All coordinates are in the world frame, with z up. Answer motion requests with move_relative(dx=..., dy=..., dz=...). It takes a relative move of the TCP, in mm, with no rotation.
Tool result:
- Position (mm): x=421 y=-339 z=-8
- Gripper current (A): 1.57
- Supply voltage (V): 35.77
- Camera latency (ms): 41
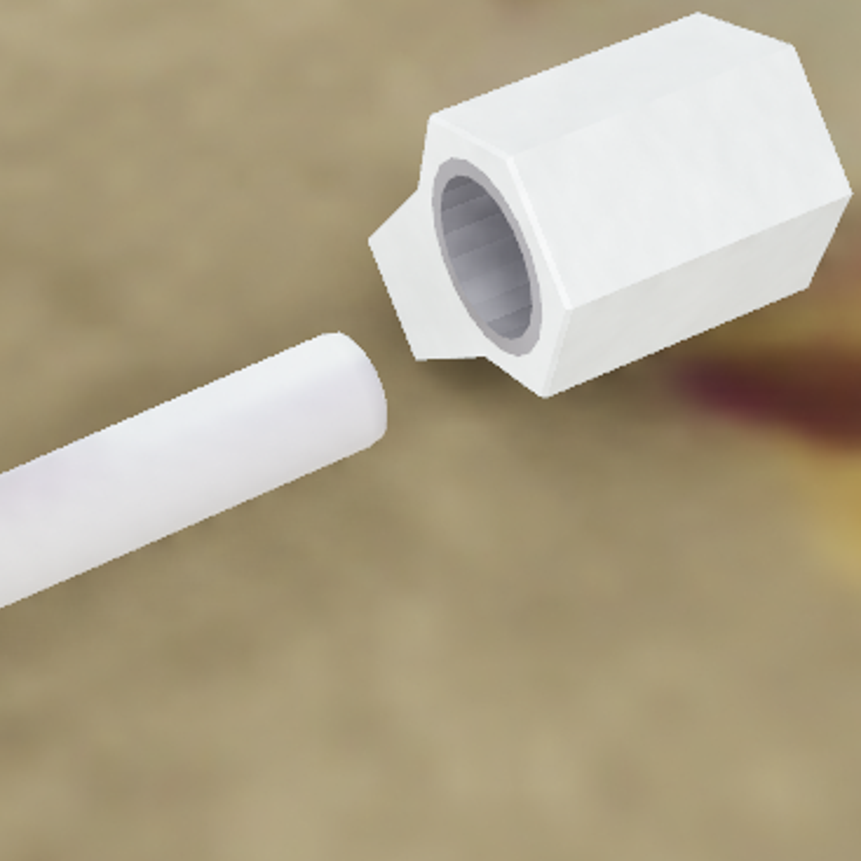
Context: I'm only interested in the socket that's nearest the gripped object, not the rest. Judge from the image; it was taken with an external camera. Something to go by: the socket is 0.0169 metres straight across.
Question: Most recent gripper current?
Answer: 1.57 A
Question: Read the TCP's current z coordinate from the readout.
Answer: -8 mm
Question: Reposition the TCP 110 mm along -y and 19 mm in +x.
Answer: move_relative(dx=19, dy=-110, dz=0)
